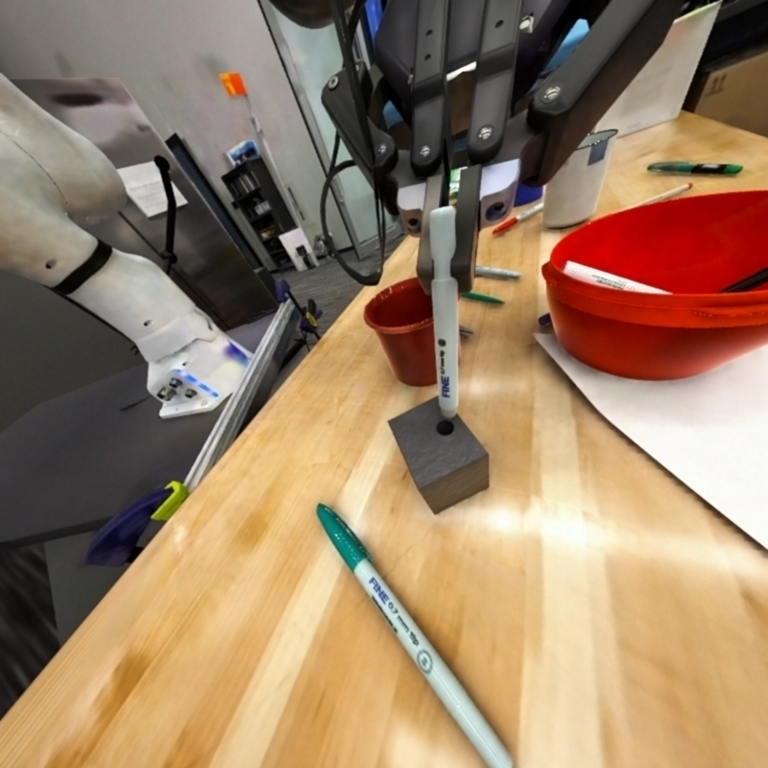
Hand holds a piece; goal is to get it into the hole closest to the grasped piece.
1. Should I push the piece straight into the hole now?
No. Tilt the piece's top 7° left and 6° toward the camera, pivoting on its leading end. Move the piece 3.4 mm left and 3.8 mm toward the camera. Then push it straight in.

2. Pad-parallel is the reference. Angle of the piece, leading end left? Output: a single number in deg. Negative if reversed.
-1
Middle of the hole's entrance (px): [445, 427]
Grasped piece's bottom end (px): [449, 420]
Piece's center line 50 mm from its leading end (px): [446, 353]
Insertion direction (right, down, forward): [0.32, 0.66, 0.68]
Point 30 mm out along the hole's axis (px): [437, 397]
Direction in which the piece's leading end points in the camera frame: [0.20, 0.75, 0.63]
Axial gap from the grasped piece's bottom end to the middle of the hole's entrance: 1.4 mm
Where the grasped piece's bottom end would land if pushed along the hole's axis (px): [449, 421]
